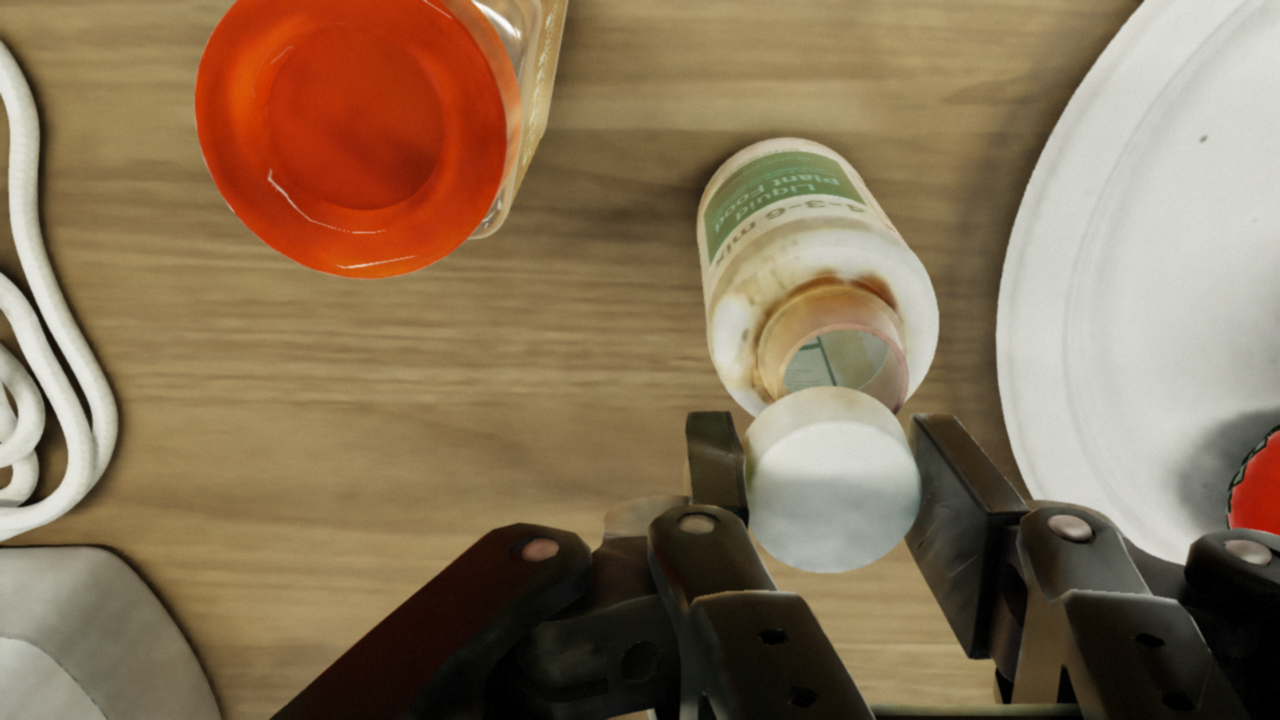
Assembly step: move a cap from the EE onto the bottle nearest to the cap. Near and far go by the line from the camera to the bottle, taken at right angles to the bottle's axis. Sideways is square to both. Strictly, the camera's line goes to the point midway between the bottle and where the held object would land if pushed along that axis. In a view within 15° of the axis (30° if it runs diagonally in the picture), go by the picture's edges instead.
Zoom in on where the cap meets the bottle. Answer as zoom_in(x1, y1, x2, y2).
zoom_in(580, 280, 890, 590)
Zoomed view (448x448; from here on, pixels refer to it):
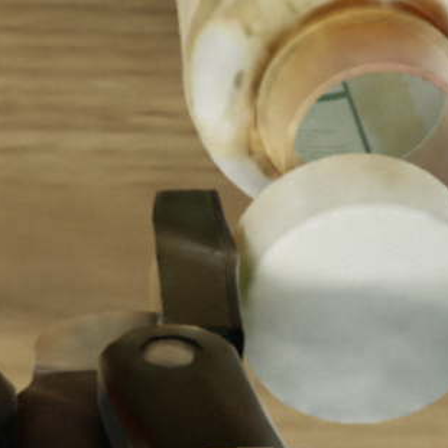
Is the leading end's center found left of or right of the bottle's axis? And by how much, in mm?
Left, 7 mm
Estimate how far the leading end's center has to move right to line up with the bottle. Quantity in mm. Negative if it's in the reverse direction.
+7
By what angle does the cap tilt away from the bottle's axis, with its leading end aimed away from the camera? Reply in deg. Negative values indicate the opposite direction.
-1
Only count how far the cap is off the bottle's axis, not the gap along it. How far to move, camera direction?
5 mm toward the camera.
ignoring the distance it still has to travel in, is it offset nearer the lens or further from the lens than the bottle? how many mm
further from the lens, 5 mm
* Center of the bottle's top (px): [379, 151]
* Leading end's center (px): [348, 263]
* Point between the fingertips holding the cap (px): [340, 266]
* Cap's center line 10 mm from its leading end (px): [365, 312]
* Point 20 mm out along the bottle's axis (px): [411, 235]
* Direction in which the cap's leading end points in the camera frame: [-0.01, -0.42, 0.91]
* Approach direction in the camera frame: [0.01, -0.41, 0.91]
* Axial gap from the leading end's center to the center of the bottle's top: 13 mm
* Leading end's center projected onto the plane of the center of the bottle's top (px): [332, 206]
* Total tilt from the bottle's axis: 1 degree
